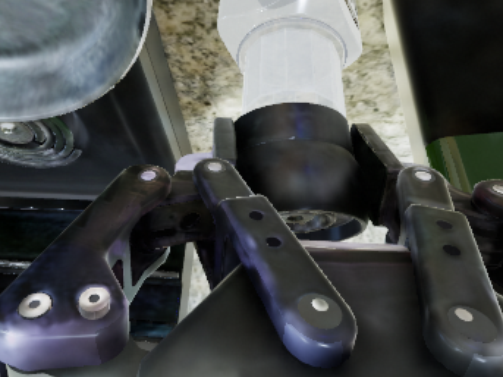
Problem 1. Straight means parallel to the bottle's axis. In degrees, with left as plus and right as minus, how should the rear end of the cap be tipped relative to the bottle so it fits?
+4°
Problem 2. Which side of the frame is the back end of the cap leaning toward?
Right
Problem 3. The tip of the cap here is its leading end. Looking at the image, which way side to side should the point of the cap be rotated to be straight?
Right
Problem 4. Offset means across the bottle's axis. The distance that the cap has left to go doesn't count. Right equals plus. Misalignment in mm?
-1.9 mm
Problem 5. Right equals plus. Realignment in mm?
1.9 mm
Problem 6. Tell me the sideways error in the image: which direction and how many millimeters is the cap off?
Left, 1.9 mm
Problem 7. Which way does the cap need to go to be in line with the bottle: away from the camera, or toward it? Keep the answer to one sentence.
It needs to go toward the camera.
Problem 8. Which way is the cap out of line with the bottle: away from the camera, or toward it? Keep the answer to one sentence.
It is out of line away from the camera.
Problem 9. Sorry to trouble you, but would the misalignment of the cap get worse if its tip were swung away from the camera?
No
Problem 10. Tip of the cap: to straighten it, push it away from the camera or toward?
Away
